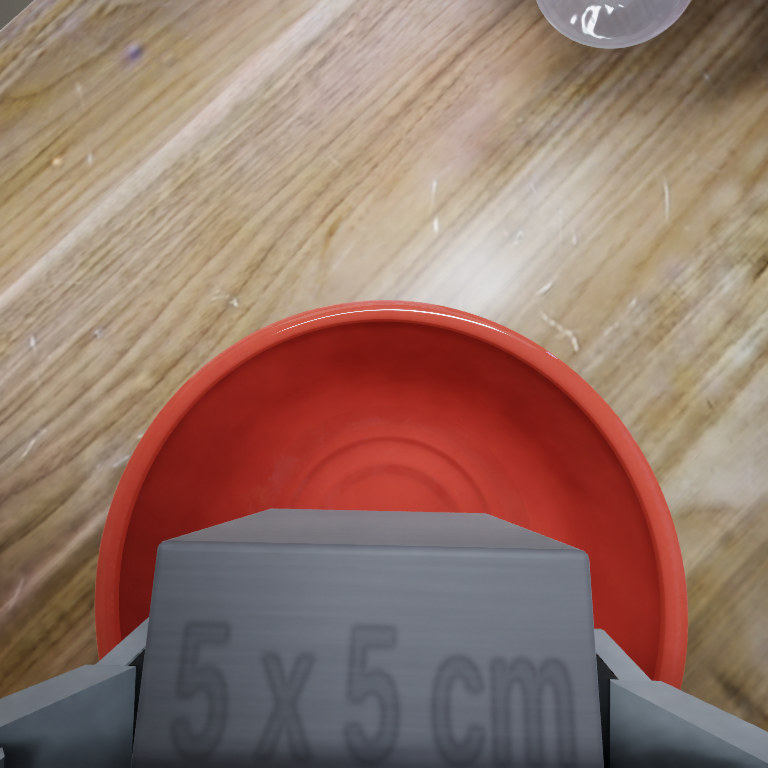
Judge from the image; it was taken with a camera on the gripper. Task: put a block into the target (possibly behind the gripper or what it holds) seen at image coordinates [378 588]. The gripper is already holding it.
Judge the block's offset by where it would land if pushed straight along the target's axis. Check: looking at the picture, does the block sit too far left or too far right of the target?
Too far right
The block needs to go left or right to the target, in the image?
Left
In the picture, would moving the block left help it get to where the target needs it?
Yes
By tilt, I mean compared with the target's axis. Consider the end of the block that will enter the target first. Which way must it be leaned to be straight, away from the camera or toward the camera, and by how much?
Toward the camera, 6°
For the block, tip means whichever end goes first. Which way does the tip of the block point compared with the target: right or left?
Left
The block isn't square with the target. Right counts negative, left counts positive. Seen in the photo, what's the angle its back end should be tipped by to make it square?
2°
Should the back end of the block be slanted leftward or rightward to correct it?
It should be slanted leftward.
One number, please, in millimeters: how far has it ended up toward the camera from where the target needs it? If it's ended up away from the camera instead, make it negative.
-2.8 mm
